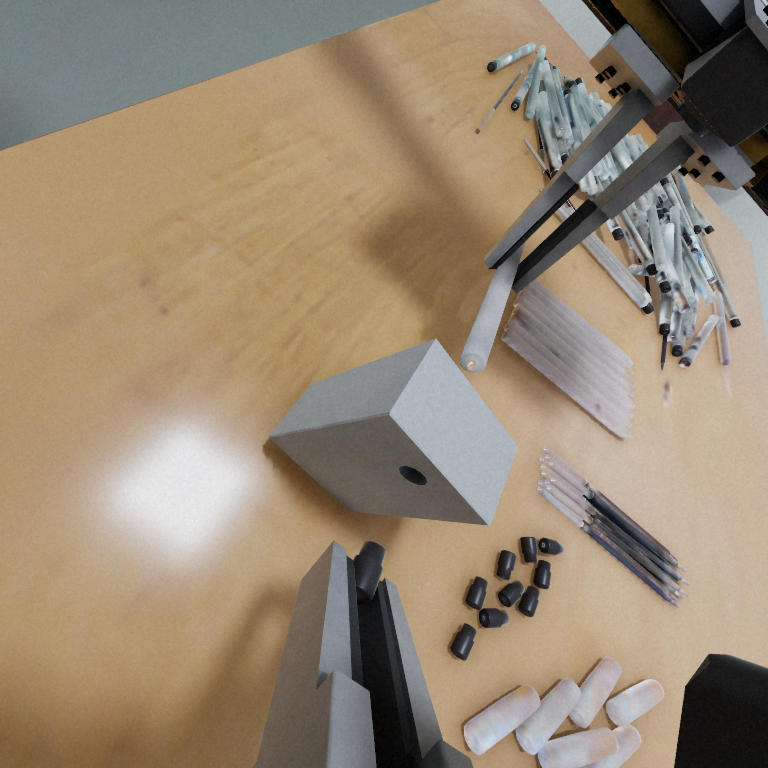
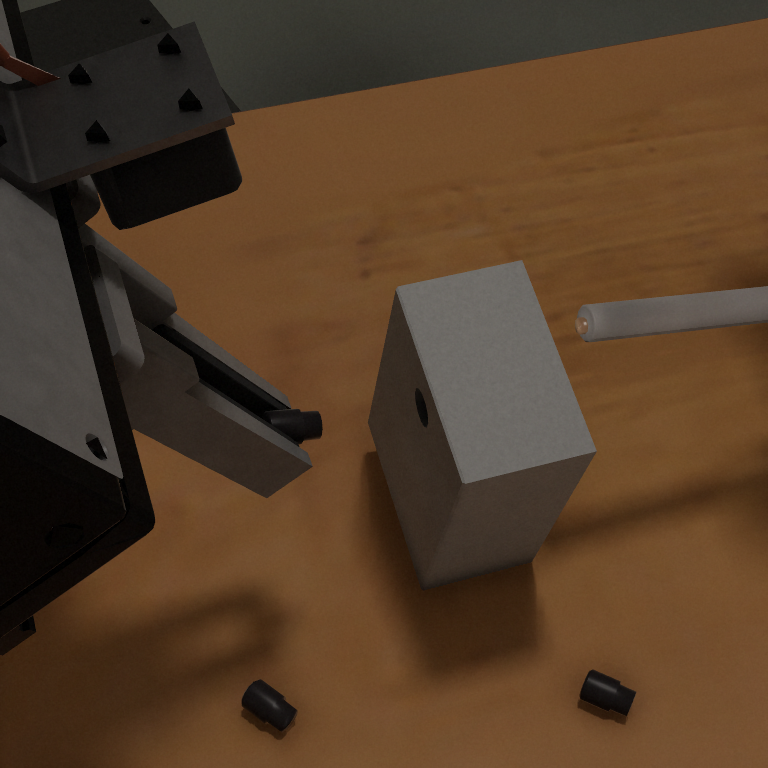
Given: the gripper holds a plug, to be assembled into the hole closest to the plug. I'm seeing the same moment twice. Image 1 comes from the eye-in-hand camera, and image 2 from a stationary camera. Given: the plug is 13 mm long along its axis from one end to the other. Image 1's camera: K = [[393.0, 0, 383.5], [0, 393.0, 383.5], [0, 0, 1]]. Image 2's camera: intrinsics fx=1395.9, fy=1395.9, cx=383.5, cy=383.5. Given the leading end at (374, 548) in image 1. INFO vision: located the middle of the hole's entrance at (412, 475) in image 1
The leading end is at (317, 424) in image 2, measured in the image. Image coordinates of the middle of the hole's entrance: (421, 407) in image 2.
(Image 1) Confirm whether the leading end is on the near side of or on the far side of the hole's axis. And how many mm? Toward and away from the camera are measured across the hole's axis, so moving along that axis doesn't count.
near side, 1.8 mm
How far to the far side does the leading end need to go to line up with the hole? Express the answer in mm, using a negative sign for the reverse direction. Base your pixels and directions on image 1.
1.8
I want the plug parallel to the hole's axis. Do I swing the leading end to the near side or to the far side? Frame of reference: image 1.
near side
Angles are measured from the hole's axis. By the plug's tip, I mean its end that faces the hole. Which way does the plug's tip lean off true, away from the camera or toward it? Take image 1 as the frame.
Away
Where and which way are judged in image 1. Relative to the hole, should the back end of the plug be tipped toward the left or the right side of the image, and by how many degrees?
Toward the left side, 4.7 degrees
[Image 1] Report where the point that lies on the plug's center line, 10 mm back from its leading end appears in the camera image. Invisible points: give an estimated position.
(360, 584)
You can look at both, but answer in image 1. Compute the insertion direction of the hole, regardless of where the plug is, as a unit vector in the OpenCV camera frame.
[0.46, -0.68, 0.56]
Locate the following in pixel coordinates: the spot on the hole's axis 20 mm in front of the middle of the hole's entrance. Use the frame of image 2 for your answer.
(338, 427)
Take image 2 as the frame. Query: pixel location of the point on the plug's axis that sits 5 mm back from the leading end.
(296, 426)
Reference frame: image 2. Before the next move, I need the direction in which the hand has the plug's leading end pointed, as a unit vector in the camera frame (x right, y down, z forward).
[0.93, -0.07, 0.37]
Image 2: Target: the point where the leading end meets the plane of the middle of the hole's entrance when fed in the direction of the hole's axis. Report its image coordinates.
(420, 400)
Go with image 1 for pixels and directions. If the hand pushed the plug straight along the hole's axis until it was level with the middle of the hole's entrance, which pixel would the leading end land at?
(413, 473)
